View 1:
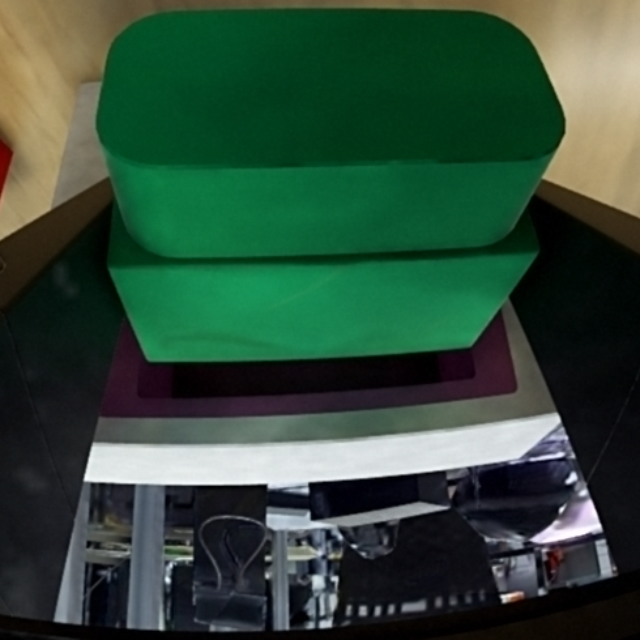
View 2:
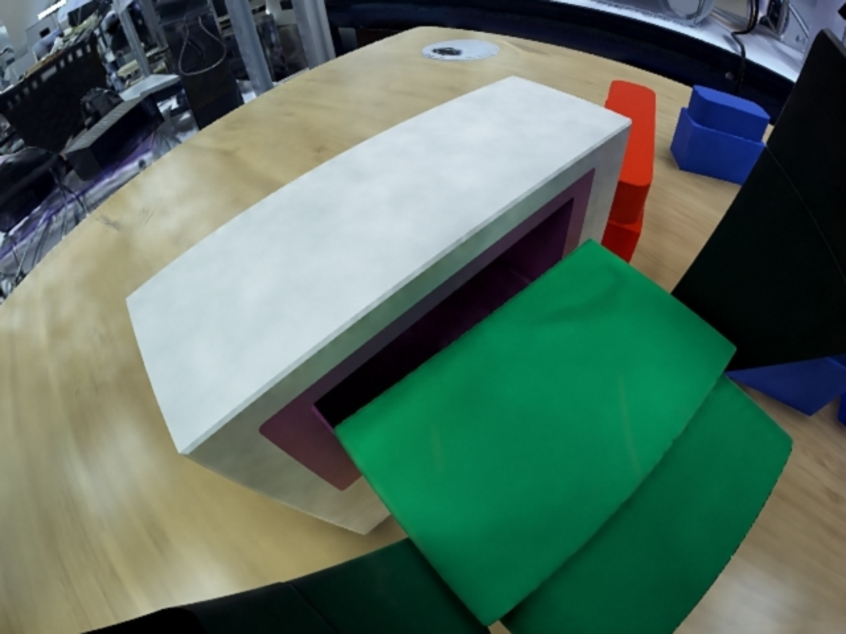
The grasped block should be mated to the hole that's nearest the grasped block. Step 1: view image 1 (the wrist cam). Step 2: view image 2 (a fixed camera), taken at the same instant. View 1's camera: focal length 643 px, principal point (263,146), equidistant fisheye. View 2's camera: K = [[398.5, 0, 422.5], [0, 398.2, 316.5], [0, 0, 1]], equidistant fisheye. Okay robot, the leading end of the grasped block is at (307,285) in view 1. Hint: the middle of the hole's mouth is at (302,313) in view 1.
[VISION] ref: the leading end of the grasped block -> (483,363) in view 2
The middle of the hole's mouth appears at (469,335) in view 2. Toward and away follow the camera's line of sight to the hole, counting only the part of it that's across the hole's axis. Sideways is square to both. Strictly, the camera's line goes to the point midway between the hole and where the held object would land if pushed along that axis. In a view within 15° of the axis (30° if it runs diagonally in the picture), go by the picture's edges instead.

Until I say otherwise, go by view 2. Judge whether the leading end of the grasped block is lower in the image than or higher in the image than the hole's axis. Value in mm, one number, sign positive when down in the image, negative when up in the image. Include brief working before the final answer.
Leading end at (483,363), hole at (469,335)
Gap along the axis ≈ 5.3 mm
Pushed straight in, it lands at (465,348)
Its miss has a component of 13.0 px down in the image
Scale that way ≈ 4.81 px/mm
Offset = 13.0 / 4.81 = 2.7 mm
Final answer: 2.7
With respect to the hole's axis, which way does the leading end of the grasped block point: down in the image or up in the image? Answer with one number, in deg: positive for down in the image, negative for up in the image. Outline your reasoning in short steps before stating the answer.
Leading end at (483,363)
50 mm back along its center line: (662,538)
If it were straight, that would be at (671,521)
The difference has a component of 17.6 px down in the image
At about 5.53 px/mm, that's 17.6 / 5.53 = 3.2 mm
Its tail end leans asin(3.2 / 50) = 4° that way, so its leading end points up in the image
Final answer: -4
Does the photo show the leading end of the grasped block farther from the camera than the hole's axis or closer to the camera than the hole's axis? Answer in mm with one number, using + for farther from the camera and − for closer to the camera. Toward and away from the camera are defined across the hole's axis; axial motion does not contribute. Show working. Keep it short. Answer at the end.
View 2: leading end at (483,363), hole at (469,335)
View 1: leading end at (307,285), hole at (302,313)
Let g be the gap along the axis, d the offset away from view 2's camera, and s the offset downward in view 2
s ≈ 2.7 mm
In view 2 it looks 5.9 mm out along the axis: 0.92 g + 0.38 d - 0.01 s = 5.9
In view 1 it looks 5.5 mm out along the axis: 0.44 g + 0.82 d + 0.36 s = 5.5
Solving: g = 5.3 mm, d = 2.7 mm
Final answer: 2.7
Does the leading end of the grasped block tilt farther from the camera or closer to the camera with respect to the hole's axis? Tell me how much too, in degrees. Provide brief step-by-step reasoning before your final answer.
If it were straight, the grasped block would be seen about 72° from end-on
It's seen about 68° from end-on
Its tail end leans 72 - 68 = 4° closer to the camera, so its leading end points farther from the camera
Final answer: farther, 4°
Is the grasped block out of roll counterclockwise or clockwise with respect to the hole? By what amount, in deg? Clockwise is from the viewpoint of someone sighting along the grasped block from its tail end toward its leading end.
counterclockwise, 1°
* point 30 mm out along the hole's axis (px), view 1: (297,234)
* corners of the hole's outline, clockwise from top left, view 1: (148,249), (447,231), (476,378), (136,398)
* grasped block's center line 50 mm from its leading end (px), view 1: (331,118)
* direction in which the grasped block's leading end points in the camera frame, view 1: [-0.01, 0.63, 0.78]
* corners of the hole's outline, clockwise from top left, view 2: (309,406), (574,195), (552,296), (364,466)
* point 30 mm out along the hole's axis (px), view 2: (585,430)
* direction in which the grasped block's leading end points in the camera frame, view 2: [-0.60, -0.59, 0.54]
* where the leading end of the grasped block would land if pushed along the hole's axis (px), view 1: (308,297)
